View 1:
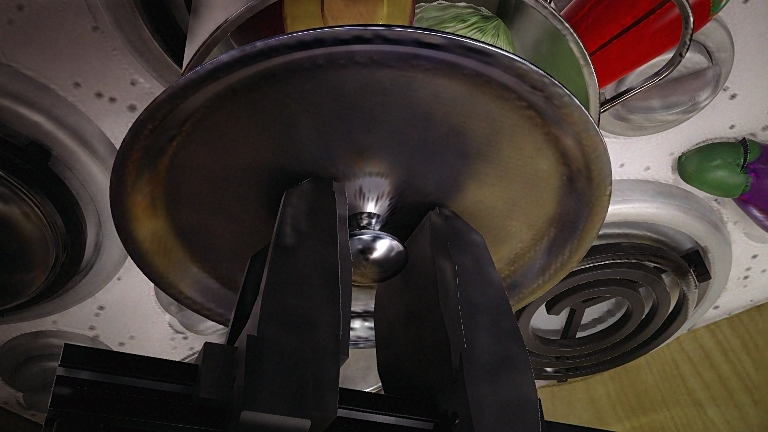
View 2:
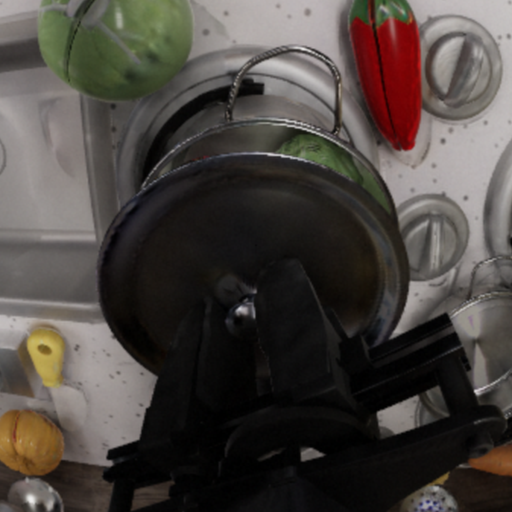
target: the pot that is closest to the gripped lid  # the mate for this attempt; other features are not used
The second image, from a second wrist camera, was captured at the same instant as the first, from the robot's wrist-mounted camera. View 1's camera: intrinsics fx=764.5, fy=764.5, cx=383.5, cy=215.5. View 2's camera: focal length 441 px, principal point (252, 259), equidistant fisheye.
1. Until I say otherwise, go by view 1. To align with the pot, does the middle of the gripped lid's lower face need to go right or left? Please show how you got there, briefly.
Leading end at (363, 206), pot at (387, 158)
Gap along the axis ≈ 13.9 mm
Pushed straight on, it lands at (358, 159)
Its miss has a component of 29.1 px left
Scale that way ≈ 4.62 px/mm
Offset = 29.1 / 4.62 = 6.3 mm
=> Right

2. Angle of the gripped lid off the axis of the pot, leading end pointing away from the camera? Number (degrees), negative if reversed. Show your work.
Leading end at (363, 206)
10 mm back along its center line: (365, 245)
If it were straight, that would be at (368, 243)
The difference has a component of 1.7 px away from the camera
At about 3.32 px/mm, that's 1.7 / 3.32 = 0.5 mm
Its rear end leans asin(0.5 / 10) = 3° that way, so its leading end points towards the camera
=> -3

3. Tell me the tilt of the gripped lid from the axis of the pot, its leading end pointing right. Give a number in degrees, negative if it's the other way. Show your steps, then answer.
Leading end at (363, 206)
10 mm back along its center line: (365, 245)
If it were straight, that would be at (368, 243)
The difference has a component of 3.1 px left
At about 5.13 px/mm, that's 3.1 / 5.13 = 0.6 mm
Its rear end leans asin(0.6 / 10) = 3° that way, so its leading end points right
=> +3

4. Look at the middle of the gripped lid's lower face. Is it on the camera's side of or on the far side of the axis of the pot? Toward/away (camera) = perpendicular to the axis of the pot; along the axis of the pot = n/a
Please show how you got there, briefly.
View 1: leading end at (363, 206), pot at (387, 158)
View 2: leading end at (253, 293), pot at (264, 257)
Let g be the gap along the axis, d the offset away from view 1's camera, and s the offset to the right in view 1
s ≈ -6.3 mm
In view 1 it looks 8.9 mm out along the axis: 0.69 g + 0.72 d + 0.02 s = 8.9
In view 2 it looks -3.8 mm across the axis (right is positive): 0.87 d + 0.49 s = -3.8
Solving: g = 13.9 mm, d = -0.8 mm
=> Camera's side
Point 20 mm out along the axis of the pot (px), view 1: (398, 226)
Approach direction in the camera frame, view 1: [-0.11, -0.73, 0.67]
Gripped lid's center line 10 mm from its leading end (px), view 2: (253, 315)
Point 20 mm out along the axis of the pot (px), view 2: (265, 291)
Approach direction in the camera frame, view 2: [0.01, -0.51, 0.86]
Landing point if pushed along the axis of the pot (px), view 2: (253, 270)

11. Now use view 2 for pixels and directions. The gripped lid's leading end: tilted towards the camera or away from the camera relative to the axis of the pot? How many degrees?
4° towards

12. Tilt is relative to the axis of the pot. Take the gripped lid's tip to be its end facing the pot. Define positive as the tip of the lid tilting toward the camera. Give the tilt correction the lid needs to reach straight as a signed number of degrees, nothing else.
-4

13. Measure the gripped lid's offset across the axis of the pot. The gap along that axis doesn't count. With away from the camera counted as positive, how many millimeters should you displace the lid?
-5.2 mm

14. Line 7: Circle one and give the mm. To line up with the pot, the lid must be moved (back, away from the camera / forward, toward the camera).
Forward, toward the camera, 5.2 mm
